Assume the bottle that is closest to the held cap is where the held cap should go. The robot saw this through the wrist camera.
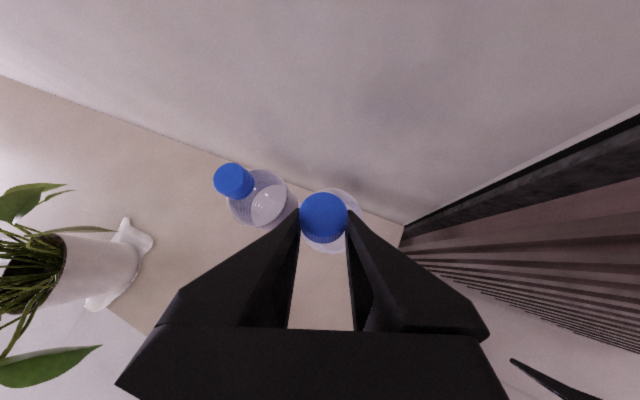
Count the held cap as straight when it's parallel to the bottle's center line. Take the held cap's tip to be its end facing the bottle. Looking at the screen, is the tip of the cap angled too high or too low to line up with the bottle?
Too low
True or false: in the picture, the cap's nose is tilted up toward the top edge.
False
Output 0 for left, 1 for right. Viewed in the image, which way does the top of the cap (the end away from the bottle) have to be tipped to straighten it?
0
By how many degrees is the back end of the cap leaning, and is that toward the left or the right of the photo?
7.1°, toward the right.
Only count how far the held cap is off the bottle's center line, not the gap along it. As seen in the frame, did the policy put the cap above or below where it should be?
Below
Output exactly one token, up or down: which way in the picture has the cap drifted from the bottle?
down
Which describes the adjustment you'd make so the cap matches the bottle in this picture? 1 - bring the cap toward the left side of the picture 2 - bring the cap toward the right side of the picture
1
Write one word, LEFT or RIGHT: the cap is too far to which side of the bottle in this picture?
RIGHT
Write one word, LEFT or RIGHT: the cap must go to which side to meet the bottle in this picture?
LEFT
